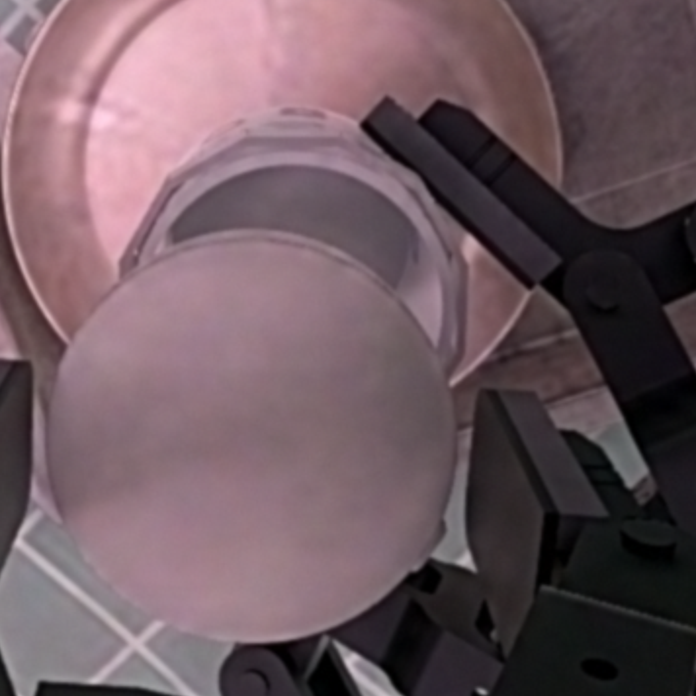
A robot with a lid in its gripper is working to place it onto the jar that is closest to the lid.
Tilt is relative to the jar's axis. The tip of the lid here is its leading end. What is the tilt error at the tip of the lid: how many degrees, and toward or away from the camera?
8° away from the camera
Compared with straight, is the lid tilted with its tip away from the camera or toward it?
It's tilted with its tip away from the camera.
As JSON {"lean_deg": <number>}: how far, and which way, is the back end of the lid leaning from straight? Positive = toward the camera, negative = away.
{"lean_deg": 8}
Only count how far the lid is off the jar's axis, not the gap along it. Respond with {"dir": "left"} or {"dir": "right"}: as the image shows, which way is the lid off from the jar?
{"dir": "left"}
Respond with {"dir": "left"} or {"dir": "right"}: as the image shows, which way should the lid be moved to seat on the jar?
{"dir": "right"}
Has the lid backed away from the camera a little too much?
Yes
